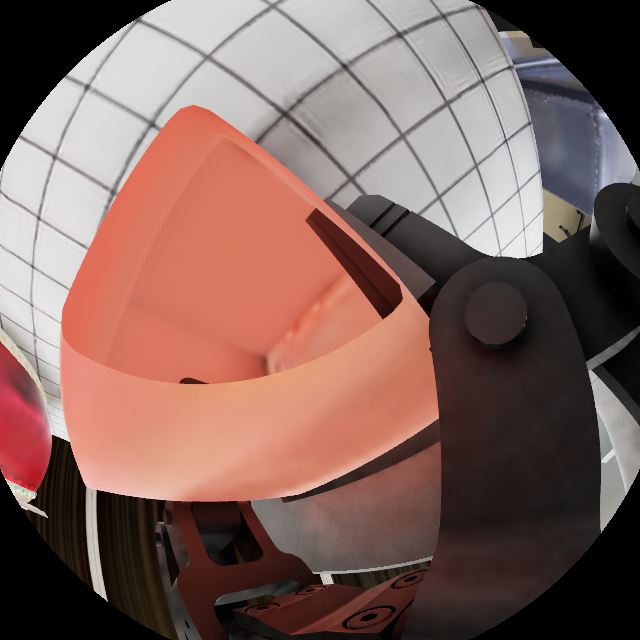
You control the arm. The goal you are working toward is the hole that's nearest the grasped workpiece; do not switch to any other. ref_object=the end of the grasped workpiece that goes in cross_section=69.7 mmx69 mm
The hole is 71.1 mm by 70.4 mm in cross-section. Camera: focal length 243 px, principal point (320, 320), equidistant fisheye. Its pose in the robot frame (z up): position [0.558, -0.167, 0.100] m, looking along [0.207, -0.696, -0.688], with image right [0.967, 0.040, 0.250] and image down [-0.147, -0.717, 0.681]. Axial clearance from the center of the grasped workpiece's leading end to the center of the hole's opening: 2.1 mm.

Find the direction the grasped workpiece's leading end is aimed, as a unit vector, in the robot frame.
[0.72, -0.69, -0.03]

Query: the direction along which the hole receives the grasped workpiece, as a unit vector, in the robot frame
[0.72, -0.69, 0.00]

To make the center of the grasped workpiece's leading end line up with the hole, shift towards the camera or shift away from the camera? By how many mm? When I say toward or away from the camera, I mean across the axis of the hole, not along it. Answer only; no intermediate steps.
away, 4.4 mm

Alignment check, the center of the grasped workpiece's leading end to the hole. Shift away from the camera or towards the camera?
away

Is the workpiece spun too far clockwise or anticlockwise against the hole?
anticlockwise

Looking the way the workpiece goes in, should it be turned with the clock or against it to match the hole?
With it

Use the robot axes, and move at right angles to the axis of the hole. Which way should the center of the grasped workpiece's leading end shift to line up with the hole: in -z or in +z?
+z

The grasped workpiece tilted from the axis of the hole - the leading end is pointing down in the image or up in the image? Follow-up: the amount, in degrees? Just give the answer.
up, 1 degree

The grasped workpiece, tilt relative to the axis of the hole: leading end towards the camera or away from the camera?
away

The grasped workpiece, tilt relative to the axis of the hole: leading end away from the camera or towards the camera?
away

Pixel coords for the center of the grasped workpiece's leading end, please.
(335, 369)

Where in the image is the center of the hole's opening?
(323, 391)

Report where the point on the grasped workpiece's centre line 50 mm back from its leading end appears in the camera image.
(202, 317)

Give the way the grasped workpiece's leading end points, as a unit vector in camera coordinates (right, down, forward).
[0.66, 0.37, 0.65]

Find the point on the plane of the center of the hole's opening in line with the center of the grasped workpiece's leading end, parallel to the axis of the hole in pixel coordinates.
(339, 371)

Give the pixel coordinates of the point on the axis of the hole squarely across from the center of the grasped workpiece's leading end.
(319, 390)
